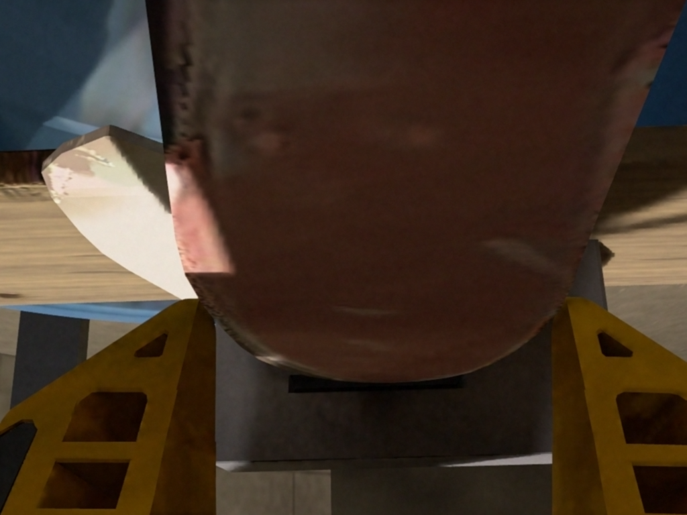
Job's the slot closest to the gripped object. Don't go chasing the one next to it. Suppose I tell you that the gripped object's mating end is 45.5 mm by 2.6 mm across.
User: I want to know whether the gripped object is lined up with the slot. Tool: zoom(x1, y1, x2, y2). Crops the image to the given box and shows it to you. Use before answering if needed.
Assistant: zoom(170, 50, 590, 470)
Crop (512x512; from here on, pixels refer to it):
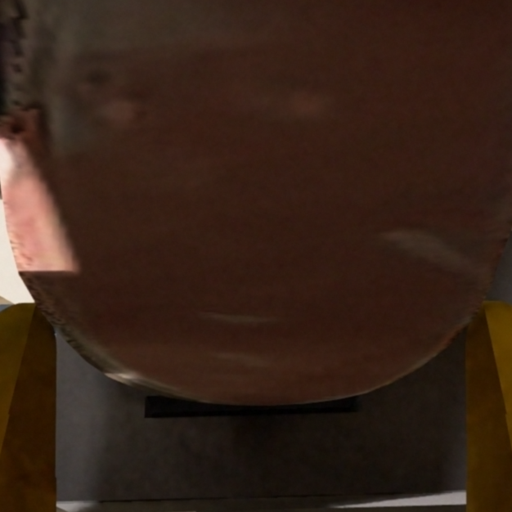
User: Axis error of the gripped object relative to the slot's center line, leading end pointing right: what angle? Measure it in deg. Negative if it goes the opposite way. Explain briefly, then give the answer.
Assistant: Leading end at (251, 399)
50 mm back along its center line: (256, 355)
If it were straight, that would be at (258, 345)
The difference has a component of 2.3 px left
At about 5.98 px/mm, that's 2.3 / 5.98 = 0.4 mm
Its tail end leans asin(0.4 / 50) = 0° that way
Answer: 0
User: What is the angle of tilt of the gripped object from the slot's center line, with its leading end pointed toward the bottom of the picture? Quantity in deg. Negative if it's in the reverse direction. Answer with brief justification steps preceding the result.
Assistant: Leading end at (251, 399)
50 mm back along its center line: (256, 355)
If it were straight, that would be at (258, 345)
The difference has a component of 10.1 px toward the bottom of the picture
At about 5.86 px/mm, that's 10.1 / 5.86 = 1.7 mm
Its tail end leans asin(1.7 / 50) = 2° that way, so its leading end points toward the top of the picture
Answer: -2
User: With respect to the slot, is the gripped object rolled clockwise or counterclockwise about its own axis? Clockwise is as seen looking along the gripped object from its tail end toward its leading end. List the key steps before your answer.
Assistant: Across its leading end, its midline runs from (221, 399) to (282, 399)
Matched to the slot, that would run from (221, 400) to (282, 398)
So it's rolled about 2° clockwise
Answer: clockwise
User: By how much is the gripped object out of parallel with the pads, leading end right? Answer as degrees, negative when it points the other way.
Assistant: -2
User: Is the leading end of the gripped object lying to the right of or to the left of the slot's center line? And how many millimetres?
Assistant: 0.5 mm left
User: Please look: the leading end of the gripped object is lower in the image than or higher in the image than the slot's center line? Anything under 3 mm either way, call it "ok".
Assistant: ok
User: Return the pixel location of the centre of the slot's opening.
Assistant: (253, 404)
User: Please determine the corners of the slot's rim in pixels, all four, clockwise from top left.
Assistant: (144, 396), (361, 389), (363, 411), (144, 418)
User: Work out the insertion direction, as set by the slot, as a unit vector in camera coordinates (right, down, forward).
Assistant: [0.02, 0.32, 0.95]
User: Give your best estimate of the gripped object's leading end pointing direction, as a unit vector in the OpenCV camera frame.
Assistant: [0.02, 0.29, 0.96]
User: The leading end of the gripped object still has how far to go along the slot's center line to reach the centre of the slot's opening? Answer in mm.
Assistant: Unclear when looking along the axis: probably 0 to 12 mm. A side view would settle it.
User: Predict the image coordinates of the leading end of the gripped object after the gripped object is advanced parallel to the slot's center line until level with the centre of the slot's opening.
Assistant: (251, 401)
